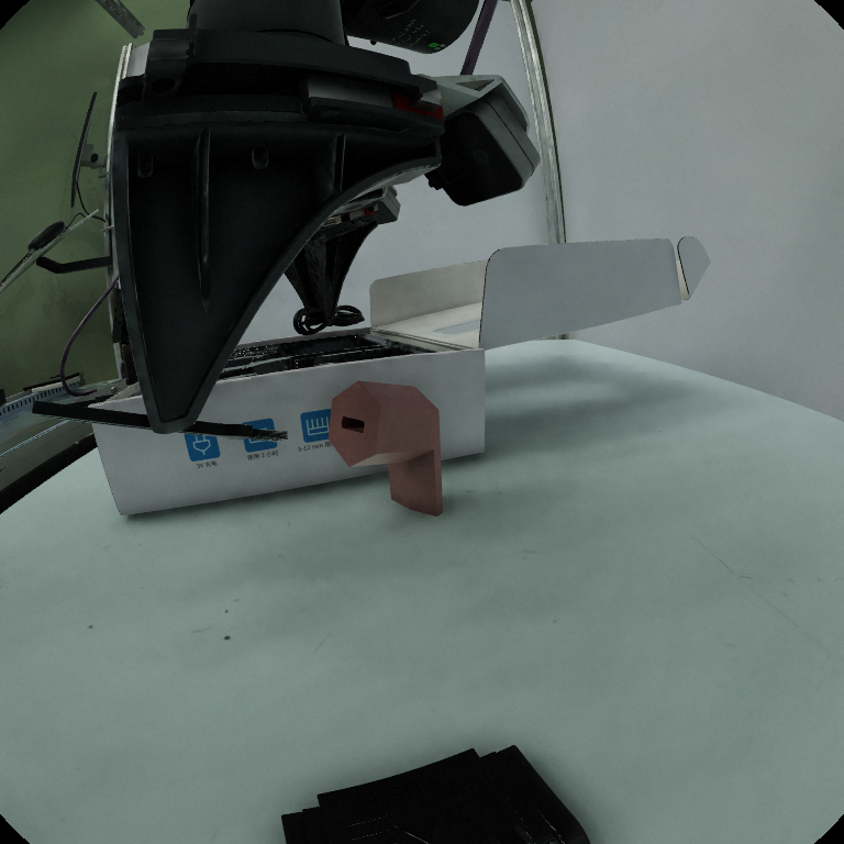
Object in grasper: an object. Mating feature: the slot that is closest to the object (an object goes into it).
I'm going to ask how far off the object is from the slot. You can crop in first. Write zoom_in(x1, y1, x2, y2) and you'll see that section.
zoom_in(120, 330, 390, 600)
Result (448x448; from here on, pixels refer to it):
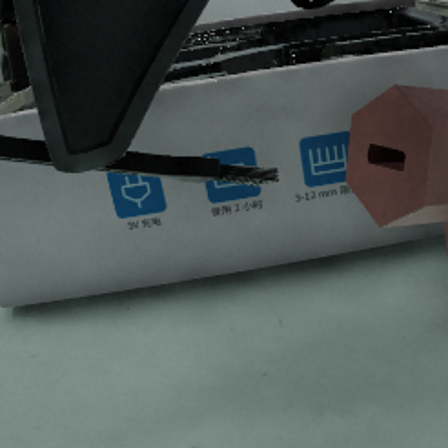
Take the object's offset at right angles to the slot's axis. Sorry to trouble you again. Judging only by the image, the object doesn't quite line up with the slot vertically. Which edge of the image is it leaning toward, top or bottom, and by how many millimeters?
Bottom, 4 mm
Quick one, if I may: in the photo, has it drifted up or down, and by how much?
Down, 4 mm
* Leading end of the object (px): [271, 177]
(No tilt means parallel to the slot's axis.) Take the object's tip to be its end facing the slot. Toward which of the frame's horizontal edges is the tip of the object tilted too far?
Toward the bottom edge
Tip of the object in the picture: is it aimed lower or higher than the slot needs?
lower
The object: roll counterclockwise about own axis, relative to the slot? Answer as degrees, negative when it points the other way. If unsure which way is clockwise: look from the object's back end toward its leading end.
15
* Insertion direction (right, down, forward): [0.63, 0.00, 0.77]
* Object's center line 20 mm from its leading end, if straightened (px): [178, 179]
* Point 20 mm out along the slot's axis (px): [310, 157]
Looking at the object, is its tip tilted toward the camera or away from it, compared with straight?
toward
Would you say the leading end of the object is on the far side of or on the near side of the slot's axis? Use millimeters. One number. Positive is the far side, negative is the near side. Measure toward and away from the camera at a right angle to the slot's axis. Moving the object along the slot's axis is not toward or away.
2
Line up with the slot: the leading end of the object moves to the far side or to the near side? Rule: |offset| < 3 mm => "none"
none
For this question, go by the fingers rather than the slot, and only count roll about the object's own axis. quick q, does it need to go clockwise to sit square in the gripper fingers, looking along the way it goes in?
yes
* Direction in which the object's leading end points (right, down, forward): [0.75, 0.11, 0.65]
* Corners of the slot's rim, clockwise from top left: [368, 143], [406, 151], [403, 172], [366, 162]
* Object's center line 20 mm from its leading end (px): [173, 167]
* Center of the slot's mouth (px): [385, 157]
